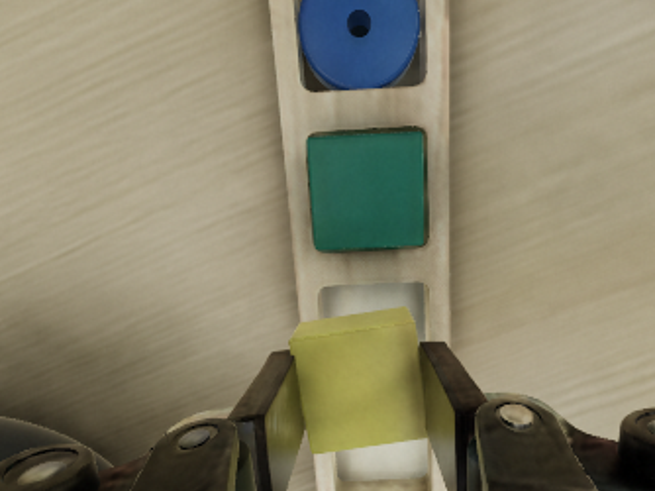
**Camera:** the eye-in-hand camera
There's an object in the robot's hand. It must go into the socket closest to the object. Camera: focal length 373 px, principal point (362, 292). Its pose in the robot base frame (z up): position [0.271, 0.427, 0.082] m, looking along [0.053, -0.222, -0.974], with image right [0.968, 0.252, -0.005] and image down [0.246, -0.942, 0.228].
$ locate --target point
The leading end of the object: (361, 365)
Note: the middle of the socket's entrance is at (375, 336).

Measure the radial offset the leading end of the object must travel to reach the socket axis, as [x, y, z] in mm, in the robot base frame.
[4.9, 1.1, 0.0]
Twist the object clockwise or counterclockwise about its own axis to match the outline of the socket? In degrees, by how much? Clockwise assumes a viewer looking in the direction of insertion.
Clockwise, 5.9°
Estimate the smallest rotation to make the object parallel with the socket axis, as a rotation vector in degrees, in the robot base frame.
[2, 0, 0]
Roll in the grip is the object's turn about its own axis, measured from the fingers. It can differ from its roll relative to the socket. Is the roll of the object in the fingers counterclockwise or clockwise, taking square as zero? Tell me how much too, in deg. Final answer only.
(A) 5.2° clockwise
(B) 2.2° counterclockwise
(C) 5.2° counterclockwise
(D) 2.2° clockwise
C
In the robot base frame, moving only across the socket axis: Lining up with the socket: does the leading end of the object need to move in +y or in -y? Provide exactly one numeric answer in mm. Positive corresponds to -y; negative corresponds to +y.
-1.1
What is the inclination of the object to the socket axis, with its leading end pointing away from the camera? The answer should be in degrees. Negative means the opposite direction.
+2.1
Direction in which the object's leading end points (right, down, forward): [0.00, -0.19, 0.98]
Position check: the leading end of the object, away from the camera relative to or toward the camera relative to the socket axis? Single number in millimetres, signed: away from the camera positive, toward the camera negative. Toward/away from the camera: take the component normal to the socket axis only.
-0.3
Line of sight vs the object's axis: 22.1°
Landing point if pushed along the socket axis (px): (362, 335)
